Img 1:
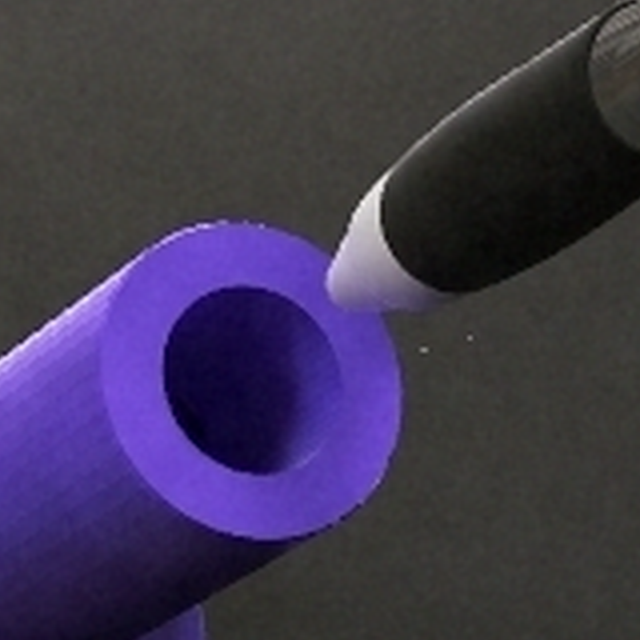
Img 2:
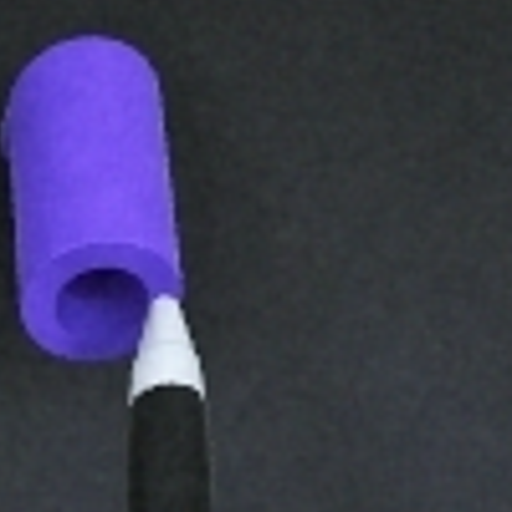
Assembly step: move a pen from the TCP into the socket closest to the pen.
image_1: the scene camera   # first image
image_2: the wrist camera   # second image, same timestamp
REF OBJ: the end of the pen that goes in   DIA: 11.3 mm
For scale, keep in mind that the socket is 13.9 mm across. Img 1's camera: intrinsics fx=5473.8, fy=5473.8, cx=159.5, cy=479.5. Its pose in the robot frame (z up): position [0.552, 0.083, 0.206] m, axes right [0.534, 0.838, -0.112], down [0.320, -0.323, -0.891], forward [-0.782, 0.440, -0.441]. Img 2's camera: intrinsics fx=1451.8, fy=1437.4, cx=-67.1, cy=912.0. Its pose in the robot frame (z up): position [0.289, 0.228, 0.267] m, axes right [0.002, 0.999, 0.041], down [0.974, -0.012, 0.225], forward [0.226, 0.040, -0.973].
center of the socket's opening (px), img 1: (252, 379)
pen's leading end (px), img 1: (350, 285)
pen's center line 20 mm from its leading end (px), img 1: (458, 214)
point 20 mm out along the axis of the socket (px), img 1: (368, 304)
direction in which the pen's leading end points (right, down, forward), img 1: [-0.33, 0.21, 0.92]
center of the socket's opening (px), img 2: (101, 304)
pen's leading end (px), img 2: (164, 304)
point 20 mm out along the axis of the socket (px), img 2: (110, 412)
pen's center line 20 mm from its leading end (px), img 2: (167, 416)
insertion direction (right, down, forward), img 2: [-0.03, -0.93, 0.37]
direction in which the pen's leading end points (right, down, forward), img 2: [0.03, -0.93, 0.35]
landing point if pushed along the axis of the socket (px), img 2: (162, 286)
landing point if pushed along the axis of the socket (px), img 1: (330, 298)
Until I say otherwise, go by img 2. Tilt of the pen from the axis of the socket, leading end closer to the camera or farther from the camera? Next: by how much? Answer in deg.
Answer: 0 deg
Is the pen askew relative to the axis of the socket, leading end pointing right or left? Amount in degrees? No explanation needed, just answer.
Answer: 3 deg right
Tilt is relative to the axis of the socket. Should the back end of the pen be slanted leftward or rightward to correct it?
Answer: It should be slanted rightward.
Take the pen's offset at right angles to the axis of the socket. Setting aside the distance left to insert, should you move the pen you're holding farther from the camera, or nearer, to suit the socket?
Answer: Farther
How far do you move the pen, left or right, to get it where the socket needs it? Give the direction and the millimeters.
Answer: 9.0 mm left
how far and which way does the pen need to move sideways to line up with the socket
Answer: 9.0 mm left
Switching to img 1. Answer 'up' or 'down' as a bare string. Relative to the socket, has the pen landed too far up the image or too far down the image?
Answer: up
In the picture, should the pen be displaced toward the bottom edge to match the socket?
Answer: Yes
